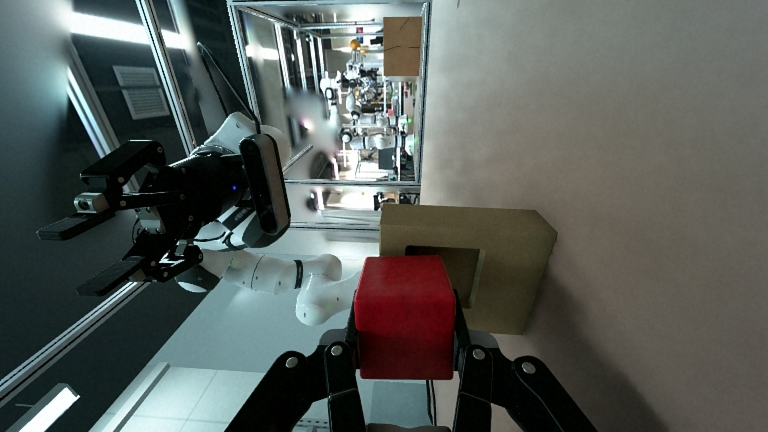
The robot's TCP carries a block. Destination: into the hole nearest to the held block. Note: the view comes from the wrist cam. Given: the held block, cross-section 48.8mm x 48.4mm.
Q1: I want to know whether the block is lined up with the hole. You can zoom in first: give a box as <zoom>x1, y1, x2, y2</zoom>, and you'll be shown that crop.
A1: <zoom>290, 182, 540, 432</zoom>
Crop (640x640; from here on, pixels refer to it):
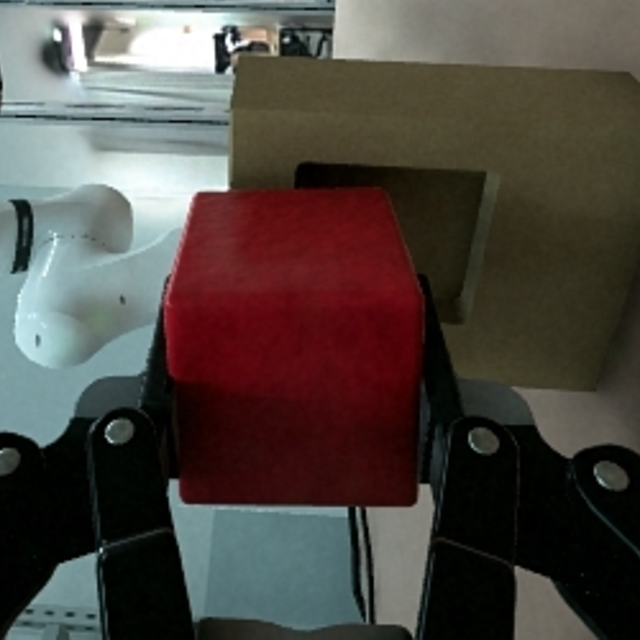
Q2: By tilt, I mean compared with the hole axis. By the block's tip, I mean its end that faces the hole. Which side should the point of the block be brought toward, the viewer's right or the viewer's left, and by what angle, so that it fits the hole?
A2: The viewer's right, 2°
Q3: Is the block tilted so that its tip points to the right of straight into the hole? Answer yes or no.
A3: no
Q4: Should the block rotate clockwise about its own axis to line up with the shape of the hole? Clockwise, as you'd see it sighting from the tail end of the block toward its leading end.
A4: Yes
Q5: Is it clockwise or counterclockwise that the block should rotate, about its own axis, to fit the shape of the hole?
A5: Clockwise
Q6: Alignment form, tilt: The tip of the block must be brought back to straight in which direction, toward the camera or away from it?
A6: The tip must be brought back 11° toward the camera.
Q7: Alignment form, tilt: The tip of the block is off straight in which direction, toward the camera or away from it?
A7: The tip is off straight by 11° away from the camera.
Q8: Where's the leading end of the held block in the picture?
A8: (291, 273)
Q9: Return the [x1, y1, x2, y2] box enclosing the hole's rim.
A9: [286, 161, 501, 325]
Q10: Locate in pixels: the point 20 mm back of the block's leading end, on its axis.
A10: (292, 318)
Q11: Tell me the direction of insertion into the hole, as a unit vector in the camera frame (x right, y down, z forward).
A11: [0.07, -0.45, 0.89]
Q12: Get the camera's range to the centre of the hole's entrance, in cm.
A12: 19.7 cm
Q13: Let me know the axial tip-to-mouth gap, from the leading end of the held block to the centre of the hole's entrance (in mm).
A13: 10
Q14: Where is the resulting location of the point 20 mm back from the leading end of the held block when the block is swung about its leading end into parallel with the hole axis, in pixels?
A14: (290, 332)
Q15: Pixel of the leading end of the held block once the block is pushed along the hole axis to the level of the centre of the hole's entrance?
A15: (291, 248)
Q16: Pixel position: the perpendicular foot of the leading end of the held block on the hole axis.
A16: (391, 272)
